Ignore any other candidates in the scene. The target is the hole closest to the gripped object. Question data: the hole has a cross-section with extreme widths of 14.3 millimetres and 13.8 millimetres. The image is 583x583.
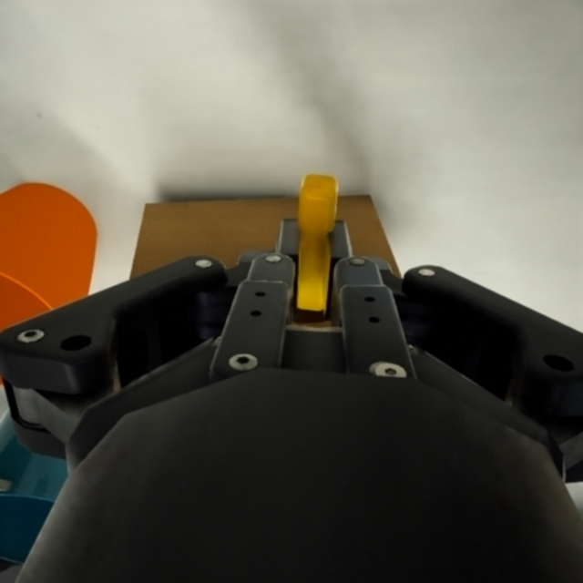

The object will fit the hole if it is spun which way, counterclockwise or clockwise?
counterclockwise
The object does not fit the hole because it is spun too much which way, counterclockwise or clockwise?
clockwise
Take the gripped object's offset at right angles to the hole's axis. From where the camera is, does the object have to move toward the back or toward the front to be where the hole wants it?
front
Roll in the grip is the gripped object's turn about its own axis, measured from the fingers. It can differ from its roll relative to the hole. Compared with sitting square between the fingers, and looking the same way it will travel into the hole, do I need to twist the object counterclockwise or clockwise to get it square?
counterclockwise
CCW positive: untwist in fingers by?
+5°
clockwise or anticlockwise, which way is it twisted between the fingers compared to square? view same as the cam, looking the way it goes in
clockwise
